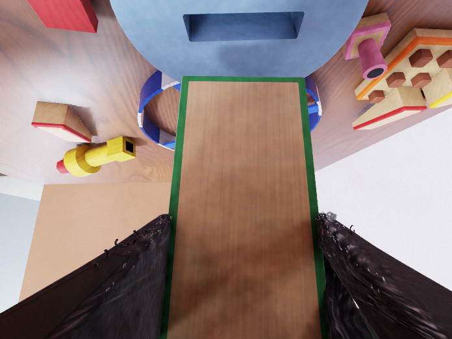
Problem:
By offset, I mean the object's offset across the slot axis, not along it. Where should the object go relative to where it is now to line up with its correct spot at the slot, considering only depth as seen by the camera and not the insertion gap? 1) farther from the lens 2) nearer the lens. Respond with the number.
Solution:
2
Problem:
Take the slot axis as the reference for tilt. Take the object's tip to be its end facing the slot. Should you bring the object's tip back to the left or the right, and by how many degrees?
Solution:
The left, 4°
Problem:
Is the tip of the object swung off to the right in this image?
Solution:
Yes.
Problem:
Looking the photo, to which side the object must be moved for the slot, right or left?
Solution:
Right
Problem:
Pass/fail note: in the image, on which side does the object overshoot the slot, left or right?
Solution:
Left
